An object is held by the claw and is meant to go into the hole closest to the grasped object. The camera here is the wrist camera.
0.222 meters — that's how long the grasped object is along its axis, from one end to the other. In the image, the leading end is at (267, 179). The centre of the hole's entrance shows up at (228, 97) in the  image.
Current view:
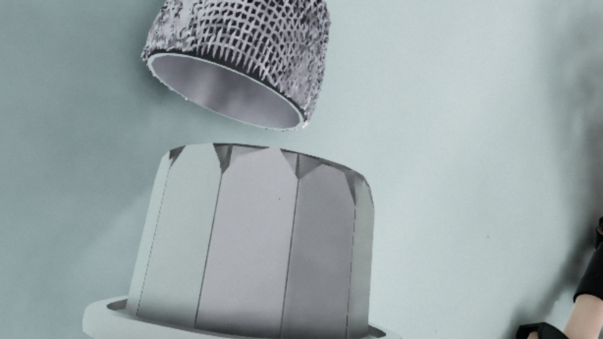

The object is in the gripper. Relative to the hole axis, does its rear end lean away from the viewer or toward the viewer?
toward
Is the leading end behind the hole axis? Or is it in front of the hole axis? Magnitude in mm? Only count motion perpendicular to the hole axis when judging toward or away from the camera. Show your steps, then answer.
Leading end at (267, 179), hole at (228, 97)
Gap along the axis ≈ 20.6 mm
Pushed straight in, it lands at (299, 86)
Its miss has a component of 35.2 px toward the viewer
Scale that way ≈ 1.34 px/mm
Offset = 35.2 / 1.34 = 26.3 mm
Answer: 26.3 mm in front
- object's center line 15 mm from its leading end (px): (258, 255)
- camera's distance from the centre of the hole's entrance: 10.1 cm
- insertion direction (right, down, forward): [0.31, -0.94, 0.13]
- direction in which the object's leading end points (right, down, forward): [0.11, -0.96, 0.27]
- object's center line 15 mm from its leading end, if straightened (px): (243, 251)
